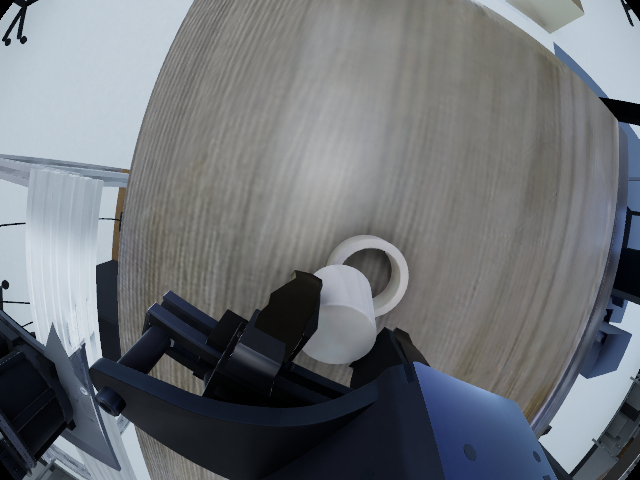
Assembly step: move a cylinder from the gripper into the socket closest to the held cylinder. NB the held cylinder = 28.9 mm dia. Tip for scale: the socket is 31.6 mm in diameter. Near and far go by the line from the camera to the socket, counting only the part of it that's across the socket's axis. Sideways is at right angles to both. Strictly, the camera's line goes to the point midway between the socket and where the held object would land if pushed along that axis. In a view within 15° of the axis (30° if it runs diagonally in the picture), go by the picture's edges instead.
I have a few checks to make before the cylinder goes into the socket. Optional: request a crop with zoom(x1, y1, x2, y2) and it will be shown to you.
zoom(240, 190, 480, 430)
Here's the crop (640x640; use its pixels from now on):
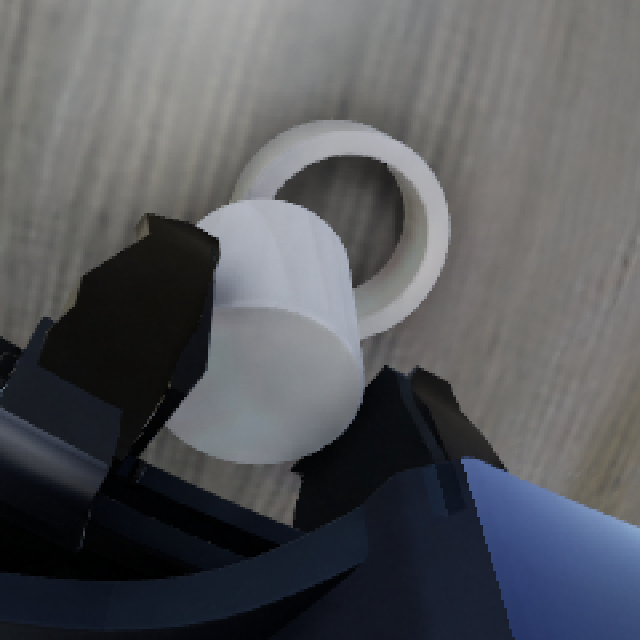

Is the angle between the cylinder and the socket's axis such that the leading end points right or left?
right

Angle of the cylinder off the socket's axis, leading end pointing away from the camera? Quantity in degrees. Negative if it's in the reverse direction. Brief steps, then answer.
Leading end at (263, 276)
30 mm back along its center line: (254, 392)
If it were straight, that would be at (291, 353)
The difference has a component of 19.4 px away from the camera
At about 6.73 px/mm, that's 19.4 / 6.73 = 2.9 mm
Its rear end leans asin(2.9 / 30) = 6° that way, so its leading end points toward the camera
Final answer: -6

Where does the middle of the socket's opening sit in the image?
(346, 241)

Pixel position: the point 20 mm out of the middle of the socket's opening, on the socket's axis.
(376, 278)

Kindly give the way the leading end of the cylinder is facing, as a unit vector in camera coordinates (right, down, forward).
[0.10, -0.34, 0.94]

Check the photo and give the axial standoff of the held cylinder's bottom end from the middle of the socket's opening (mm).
9.0

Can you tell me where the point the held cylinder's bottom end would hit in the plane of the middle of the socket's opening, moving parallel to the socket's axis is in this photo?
(256, 259)
